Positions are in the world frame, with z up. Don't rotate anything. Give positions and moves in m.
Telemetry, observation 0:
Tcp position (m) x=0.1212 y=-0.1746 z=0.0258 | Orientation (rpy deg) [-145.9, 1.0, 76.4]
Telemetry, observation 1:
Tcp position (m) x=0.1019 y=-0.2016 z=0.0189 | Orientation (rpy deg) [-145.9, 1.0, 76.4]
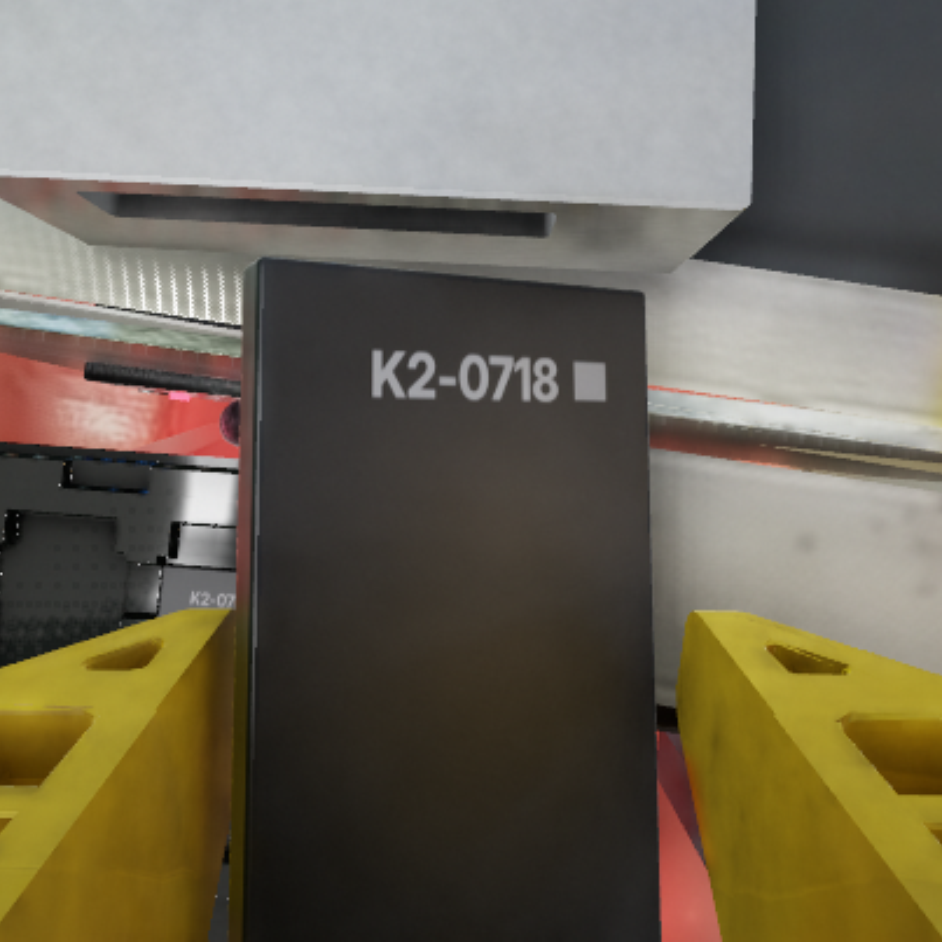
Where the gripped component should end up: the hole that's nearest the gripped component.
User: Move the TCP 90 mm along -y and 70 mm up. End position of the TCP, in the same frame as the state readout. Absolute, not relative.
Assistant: x=0.1019 y=-0.2916 z=0.0889

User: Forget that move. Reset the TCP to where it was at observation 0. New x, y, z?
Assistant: x=0.1212 y=-0.1746 z=0.0258
